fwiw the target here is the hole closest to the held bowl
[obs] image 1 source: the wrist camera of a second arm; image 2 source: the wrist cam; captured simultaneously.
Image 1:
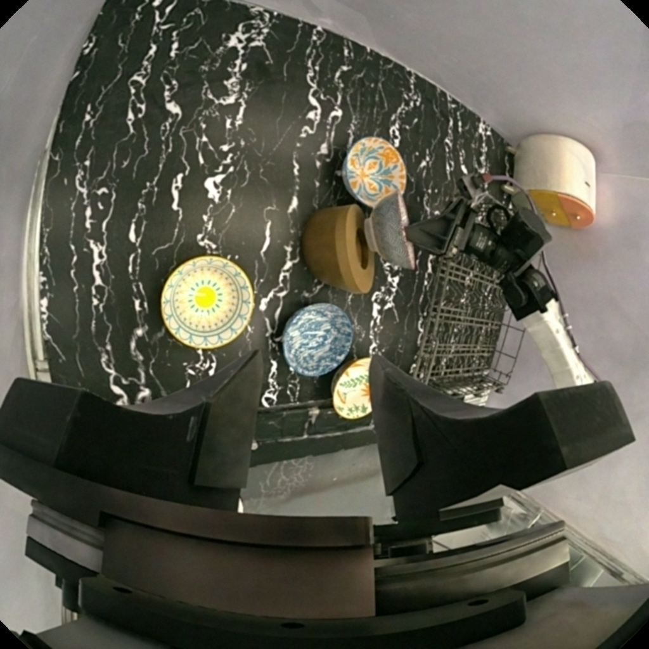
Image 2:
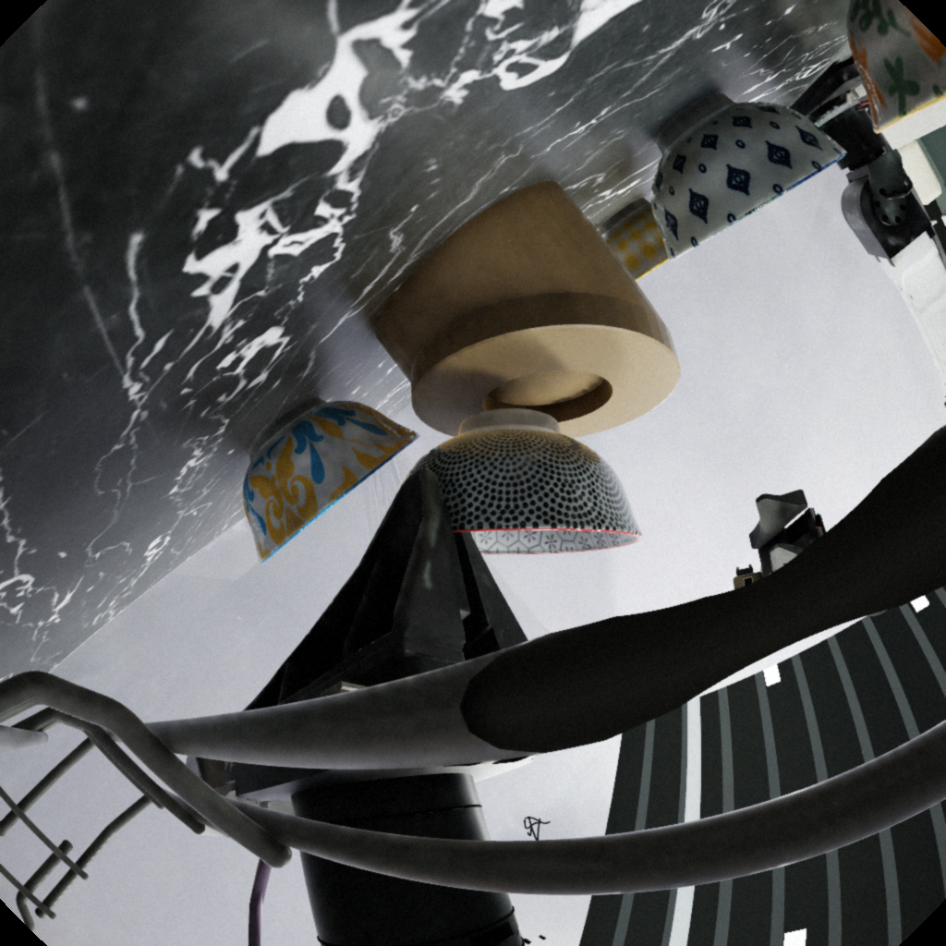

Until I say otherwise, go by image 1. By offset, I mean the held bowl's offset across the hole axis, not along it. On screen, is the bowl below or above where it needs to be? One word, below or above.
above

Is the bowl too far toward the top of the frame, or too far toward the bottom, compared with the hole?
Too far toward the top

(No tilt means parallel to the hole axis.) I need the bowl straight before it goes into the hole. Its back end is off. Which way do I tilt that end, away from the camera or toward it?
Toward the camera.

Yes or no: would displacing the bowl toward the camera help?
Yes

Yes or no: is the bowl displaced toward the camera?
No

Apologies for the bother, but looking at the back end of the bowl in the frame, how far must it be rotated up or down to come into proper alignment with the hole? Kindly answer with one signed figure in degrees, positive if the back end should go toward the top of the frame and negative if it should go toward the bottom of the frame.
-3.2°

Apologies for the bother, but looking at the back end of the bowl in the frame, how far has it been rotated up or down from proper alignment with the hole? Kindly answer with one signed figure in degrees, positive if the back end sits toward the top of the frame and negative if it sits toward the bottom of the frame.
+3.2°
